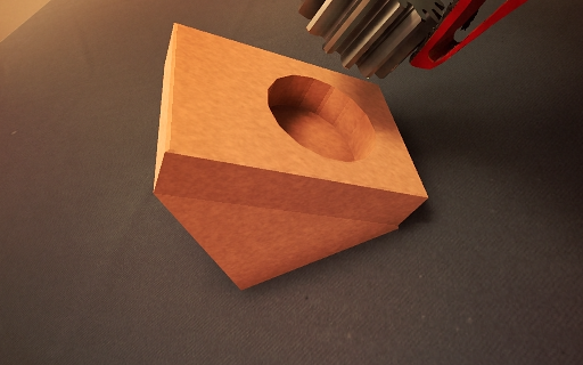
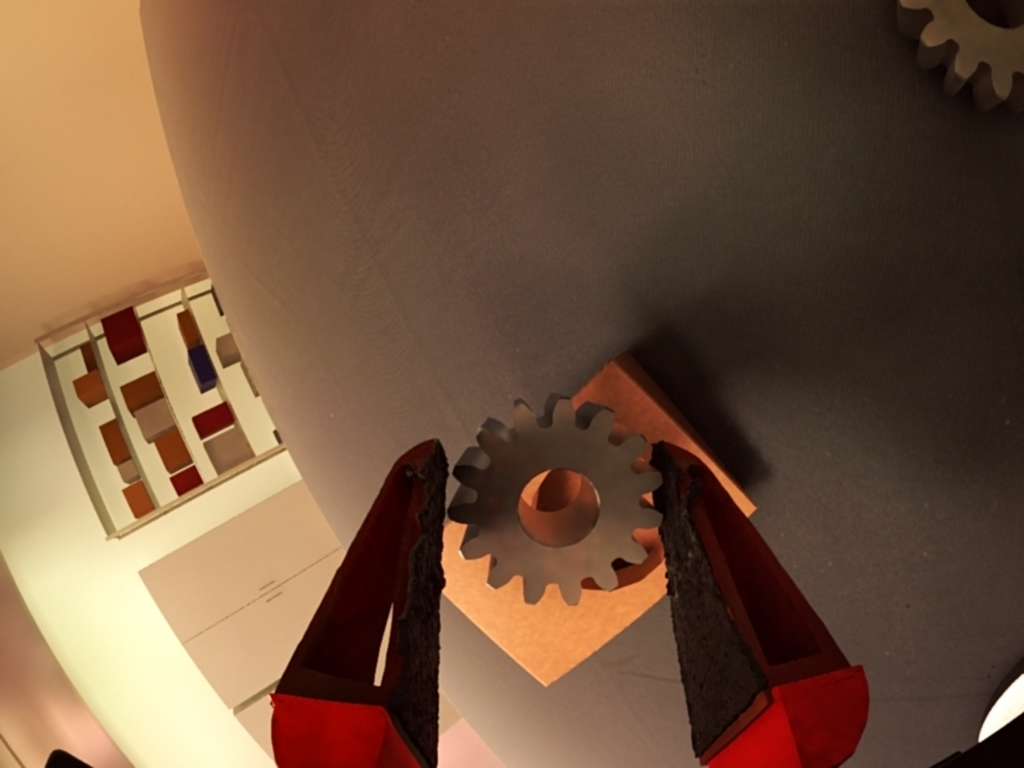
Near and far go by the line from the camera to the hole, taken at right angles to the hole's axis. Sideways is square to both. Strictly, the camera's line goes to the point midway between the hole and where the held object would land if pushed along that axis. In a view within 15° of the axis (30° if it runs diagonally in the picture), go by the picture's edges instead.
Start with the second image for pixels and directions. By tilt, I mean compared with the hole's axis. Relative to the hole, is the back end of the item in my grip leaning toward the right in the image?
Yes

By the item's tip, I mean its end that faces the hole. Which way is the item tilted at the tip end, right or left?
Left

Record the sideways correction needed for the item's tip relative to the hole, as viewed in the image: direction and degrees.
Right, 10°

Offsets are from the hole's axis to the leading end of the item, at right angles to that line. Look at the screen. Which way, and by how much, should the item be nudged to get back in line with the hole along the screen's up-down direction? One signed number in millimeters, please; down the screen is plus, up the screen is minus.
+17 mm

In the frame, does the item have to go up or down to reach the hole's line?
It has to go down in the frame.

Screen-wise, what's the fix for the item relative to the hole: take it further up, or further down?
Take it further down on the screen.

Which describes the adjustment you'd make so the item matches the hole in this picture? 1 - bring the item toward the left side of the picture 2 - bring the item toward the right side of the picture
2
